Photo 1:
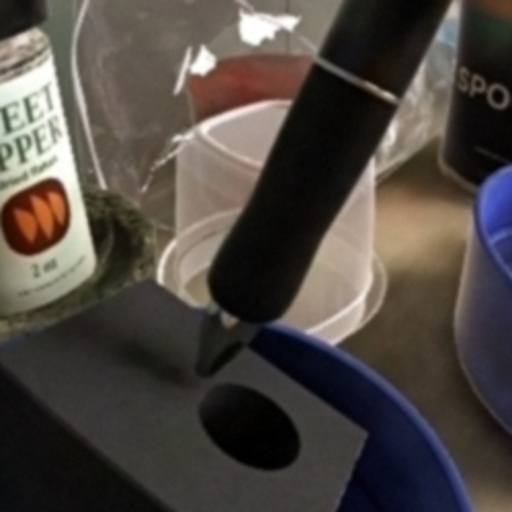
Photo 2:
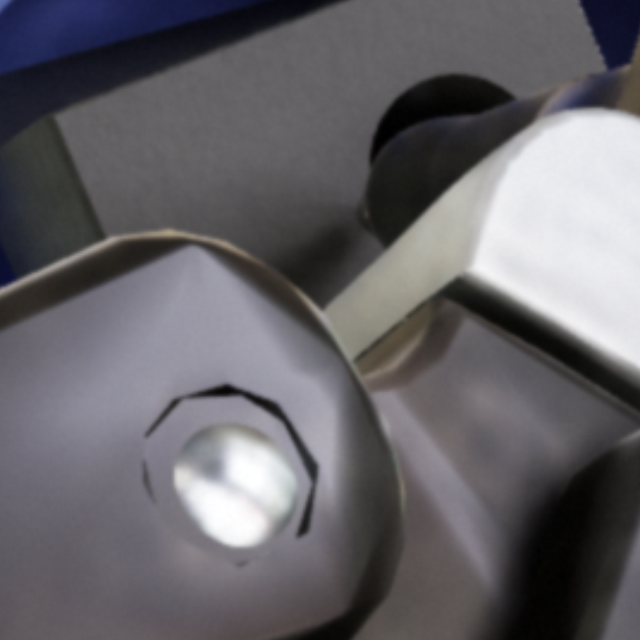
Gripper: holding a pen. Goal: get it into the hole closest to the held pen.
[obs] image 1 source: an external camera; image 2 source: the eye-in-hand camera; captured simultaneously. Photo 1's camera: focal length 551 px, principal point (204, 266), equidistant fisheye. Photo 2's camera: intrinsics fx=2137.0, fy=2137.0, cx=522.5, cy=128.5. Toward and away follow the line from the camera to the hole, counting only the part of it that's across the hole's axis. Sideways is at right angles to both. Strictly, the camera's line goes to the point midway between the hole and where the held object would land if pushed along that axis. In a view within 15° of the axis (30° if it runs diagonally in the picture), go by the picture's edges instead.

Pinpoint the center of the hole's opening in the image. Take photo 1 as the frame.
(250, 424)

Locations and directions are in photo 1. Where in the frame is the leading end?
(202, 372)

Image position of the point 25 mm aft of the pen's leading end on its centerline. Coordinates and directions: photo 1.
(278, 232)

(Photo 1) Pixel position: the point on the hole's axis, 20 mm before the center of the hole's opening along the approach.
(320, 324)

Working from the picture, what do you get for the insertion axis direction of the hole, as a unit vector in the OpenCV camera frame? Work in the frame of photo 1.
[-0.41, 0.80, 0.44]

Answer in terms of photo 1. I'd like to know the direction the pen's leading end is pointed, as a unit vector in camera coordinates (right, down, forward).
[-0.38, 0.80, 0.46]

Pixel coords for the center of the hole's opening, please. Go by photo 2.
(461, 170)

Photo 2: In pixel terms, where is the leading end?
(371, 213)

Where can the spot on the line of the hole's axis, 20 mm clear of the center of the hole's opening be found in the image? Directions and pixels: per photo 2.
(556, 139)

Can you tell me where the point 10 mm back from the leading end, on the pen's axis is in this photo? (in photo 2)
(412, 204)

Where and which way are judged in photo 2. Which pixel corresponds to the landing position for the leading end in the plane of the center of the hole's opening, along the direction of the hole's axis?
(361, 216)

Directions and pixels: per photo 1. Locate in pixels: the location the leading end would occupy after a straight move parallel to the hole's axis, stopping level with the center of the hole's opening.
(195, 384)

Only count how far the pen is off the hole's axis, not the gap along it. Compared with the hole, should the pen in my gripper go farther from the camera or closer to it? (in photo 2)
It should go farther from the camera.

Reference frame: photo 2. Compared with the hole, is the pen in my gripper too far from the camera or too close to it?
It's too close to the camera.

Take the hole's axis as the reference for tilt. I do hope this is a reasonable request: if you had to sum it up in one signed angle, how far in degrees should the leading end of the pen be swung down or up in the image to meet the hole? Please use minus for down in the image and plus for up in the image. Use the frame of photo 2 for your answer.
-2°

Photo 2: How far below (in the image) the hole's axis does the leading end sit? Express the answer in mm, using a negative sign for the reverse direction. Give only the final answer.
1.2

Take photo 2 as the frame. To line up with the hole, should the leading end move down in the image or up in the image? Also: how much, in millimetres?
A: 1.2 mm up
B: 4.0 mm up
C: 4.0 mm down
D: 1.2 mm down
A
